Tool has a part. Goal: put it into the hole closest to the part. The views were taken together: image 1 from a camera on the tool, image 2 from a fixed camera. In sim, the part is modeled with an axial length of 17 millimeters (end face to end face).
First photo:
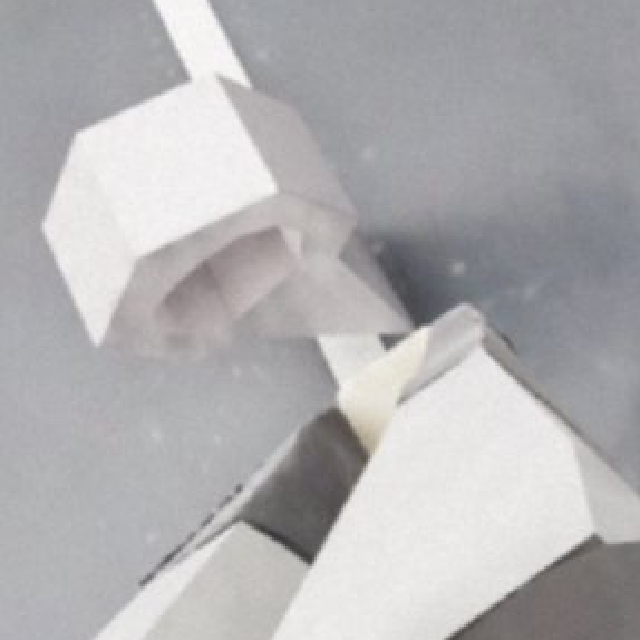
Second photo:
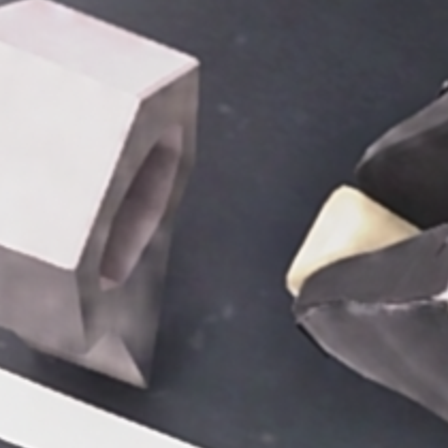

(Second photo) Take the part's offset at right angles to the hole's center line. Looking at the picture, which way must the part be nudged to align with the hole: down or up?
Down
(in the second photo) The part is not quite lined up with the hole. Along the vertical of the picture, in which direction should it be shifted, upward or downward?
Downward
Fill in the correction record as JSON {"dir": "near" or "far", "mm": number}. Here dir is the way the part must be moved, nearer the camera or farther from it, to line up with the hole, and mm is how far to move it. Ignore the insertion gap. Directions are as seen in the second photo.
{"dir": "near", "mm": 11}
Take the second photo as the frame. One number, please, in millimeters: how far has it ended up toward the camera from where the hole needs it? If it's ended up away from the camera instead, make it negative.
-11 mm
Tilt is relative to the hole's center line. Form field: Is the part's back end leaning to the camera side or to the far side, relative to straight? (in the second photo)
The back end leans 9° to the far side.
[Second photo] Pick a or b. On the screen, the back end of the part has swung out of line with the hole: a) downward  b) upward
a
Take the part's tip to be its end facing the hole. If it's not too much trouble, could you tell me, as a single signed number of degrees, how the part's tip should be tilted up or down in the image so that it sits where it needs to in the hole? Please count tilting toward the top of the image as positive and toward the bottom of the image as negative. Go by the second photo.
-10°
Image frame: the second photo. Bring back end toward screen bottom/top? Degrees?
Toward screen top, 10°
